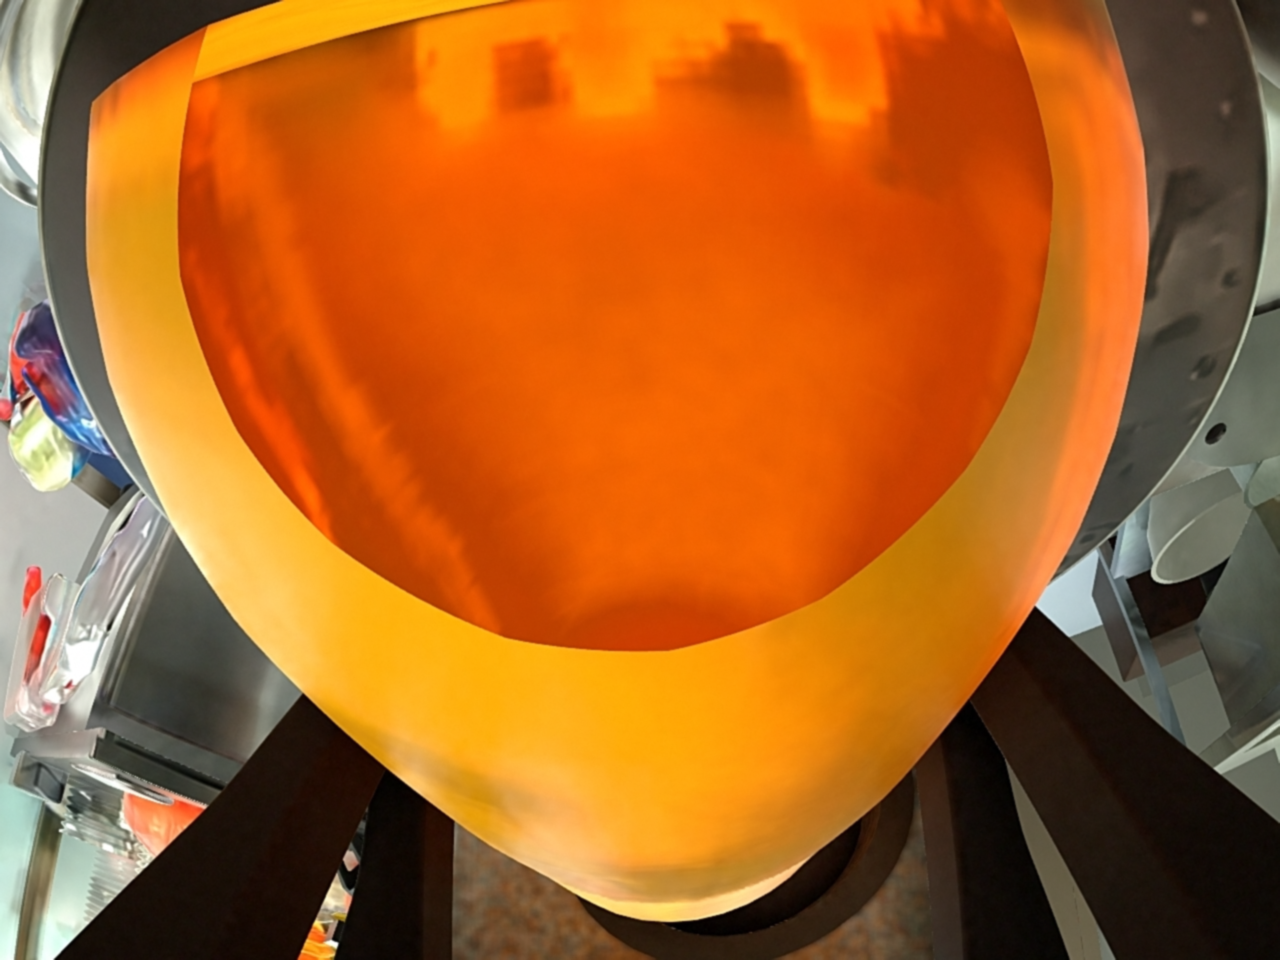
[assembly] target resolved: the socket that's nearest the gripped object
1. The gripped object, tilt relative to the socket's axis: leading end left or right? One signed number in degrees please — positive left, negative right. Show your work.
Leading end at (686, 783)
50 mm back along its center line: (664, 564)
If it were straight, that would be at (650, 634)
The difference has a component of 14.3 px right
At about 12.25 px/mm, that's 14.3 / 12.25 = 1.2 mm
Its tail end leans asin(1.2 / 50) = 1° that way, so its leading end points left
So: 1

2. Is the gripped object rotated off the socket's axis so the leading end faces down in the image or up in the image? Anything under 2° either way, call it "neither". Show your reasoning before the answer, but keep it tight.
Leading end at (686, 783)
50 mm back along its center line: (664, 564)
If it were straight, that would be at (650, 634)
The difference has a component of 72.1 px up in the image
At about 10.59 px/mm, that's 72.1 / 10.59 = 6.8 mm
Its tail end leans asin(6.8 / 50) = 8° that way, so its leading end points down in the image
So: Down

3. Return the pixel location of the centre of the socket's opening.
(735, 801)

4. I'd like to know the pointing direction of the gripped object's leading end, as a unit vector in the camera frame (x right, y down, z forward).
[0.09, 0.74, 0.66]

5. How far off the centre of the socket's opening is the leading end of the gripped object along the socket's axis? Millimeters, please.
Unclear when looking along the axis: about 9 to 21 mm. A side view would settle it.

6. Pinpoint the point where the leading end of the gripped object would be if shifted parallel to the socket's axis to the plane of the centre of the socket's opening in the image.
(691, 805)
